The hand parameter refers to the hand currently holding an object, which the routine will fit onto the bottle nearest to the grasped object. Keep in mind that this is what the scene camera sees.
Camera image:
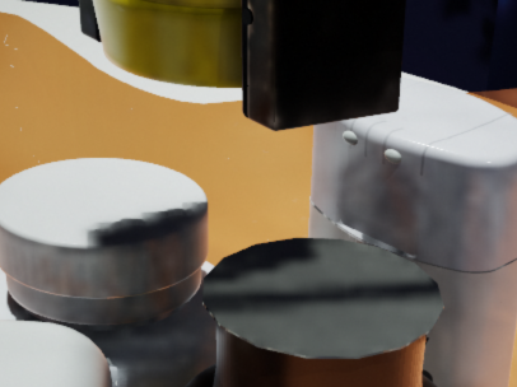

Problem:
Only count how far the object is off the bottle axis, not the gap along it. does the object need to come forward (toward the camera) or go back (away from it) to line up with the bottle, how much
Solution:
forward, 14.5 mm
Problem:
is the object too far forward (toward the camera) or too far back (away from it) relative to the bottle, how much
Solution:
too far back, 14.5 mm
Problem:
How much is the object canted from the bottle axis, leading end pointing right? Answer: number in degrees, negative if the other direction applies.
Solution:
5
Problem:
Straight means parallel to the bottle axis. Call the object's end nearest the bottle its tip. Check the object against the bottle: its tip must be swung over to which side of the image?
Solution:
Left
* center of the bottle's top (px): [324, 292]
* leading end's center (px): [244, 41]
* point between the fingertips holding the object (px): [231, 81]
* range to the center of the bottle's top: 17.3 cm
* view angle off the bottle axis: 60°
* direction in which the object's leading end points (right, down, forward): [-0.03, 0.83, 0.55]
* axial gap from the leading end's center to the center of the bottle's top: 33.3 mm
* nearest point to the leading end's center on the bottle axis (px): [335, 81]
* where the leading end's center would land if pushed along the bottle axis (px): [243, 244]
